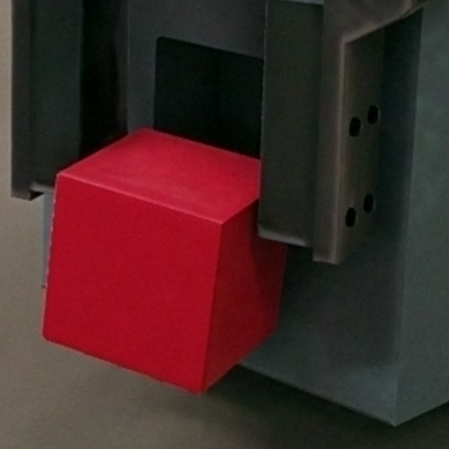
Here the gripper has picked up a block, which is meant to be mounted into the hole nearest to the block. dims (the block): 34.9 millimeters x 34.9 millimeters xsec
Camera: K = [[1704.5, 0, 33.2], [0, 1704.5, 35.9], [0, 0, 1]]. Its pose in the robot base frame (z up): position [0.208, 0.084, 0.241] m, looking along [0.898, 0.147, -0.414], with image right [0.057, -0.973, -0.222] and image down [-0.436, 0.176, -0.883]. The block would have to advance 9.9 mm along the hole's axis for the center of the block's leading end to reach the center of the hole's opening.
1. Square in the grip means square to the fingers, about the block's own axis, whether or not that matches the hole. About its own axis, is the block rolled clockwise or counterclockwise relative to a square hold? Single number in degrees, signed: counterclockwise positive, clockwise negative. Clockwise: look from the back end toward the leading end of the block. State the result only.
-6
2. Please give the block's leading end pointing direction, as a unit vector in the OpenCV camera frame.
[0.52, -0.21, 0.83]
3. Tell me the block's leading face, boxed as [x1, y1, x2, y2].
[124, 124, 300, 331]
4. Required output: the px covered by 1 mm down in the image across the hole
4.9
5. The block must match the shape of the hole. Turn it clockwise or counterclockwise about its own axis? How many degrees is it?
6 degrees counterclockwise
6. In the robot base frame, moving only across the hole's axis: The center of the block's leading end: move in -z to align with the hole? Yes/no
no
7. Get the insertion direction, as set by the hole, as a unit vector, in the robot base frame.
[0.69, -0.64, -0.33]
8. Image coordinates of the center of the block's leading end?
(209, 226)
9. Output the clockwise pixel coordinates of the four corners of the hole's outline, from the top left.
(156, 34), (295, 65), (286, 248), (150, 204)
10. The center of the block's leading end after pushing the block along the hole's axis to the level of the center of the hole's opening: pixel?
(241, 217)
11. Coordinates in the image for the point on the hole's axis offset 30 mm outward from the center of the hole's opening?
(117, 163)
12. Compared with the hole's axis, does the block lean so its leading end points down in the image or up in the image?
up
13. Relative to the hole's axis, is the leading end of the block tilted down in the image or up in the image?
up
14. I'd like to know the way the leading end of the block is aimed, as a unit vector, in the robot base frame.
[0.86, -0.42, -0.28]
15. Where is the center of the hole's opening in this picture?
(219, 138)
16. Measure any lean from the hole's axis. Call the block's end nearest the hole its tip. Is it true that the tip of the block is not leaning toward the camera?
Yes
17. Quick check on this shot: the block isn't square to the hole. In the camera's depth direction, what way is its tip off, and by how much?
Away from the camera, 14°
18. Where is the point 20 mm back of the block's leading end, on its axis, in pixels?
(163, 258)
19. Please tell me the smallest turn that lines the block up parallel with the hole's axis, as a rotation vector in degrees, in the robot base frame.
[-2, 6, -15]
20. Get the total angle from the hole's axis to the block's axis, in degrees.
16
